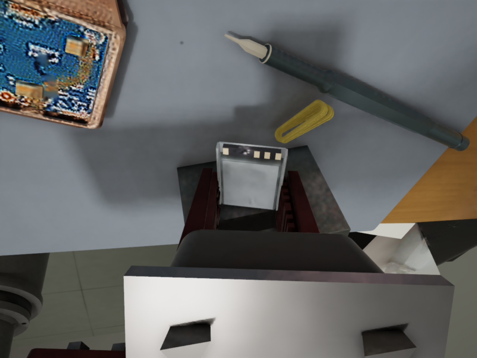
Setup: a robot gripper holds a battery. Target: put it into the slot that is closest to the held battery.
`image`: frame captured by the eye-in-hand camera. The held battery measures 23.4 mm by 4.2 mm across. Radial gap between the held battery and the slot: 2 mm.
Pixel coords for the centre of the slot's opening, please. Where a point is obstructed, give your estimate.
[248, 223]
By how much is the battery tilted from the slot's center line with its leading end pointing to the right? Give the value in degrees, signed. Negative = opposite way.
-2
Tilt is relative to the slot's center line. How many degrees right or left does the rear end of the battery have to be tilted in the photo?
2° left.
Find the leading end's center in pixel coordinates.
[248, 205]
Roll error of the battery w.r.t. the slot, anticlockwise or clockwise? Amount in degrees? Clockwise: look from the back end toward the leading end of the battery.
20° clockwise
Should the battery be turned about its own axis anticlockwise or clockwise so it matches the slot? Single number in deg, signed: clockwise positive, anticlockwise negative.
-20
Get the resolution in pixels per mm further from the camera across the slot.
2.1
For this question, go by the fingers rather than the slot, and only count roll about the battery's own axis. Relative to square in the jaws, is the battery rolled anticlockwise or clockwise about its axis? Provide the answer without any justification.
clockwise
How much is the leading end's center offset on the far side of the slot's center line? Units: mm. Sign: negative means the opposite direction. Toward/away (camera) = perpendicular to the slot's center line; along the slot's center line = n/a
3.8
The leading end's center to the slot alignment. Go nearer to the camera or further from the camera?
nearer
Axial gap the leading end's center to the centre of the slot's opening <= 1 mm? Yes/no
no
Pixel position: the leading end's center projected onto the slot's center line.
[248, 213]
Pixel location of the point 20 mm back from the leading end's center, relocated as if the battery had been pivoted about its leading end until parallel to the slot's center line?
[248, 171]
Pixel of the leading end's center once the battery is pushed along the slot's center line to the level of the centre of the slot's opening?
[248, 216]
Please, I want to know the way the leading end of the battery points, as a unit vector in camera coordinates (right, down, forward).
[-0.01, 0.65, 0.76]
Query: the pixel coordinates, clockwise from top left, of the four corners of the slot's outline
[213, 222], [278, 209], [284, 225], [216, 239]
